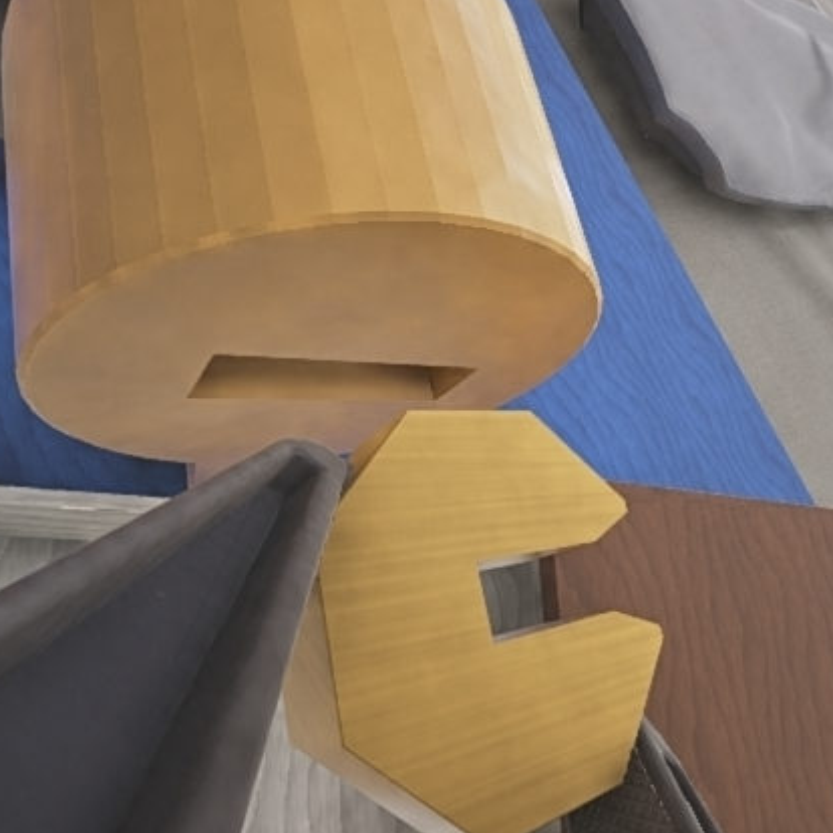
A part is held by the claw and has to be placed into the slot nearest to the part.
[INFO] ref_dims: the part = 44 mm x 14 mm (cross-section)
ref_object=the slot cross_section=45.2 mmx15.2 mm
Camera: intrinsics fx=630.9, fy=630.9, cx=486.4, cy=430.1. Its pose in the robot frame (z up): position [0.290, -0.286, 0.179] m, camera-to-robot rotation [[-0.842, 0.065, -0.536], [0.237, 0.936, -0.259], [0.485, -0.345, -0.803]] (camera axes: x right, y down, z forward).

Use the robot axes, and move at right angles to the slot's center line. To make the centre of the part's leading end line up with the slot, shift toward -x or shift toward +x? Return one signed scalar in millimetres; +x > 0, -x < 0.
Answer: 2.0

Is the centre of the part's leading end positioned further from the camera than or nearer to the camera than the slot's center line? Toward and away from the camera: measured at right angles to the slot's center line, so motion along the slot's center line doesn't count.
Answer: Nearer

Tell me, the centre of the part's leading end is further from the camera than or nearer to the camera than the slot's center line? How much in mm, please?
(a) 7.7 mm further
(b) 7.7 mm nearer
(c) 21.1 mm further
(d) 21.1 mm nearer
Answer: d

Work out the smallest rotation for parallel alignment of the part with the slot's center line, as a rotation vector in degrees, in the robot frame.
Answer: [0, 0, 1]

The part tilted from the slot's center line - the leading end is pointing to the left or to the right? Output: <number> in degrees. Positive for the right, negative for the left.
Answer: 1

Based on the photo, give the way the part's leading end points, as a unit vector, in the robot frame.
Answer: [-0.02, -1.00, 0.01]
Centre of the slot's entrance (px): [345, 382]
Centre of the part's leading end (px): [443, 429]
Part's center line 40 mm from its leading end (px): [515, 768]
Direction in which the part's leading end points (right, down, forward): [-0.22, -0.94, 0.26]
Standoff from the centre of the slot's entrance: 17.4 mm
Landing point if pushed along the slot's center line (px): [415, 308]
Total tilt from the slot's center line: 1 degree
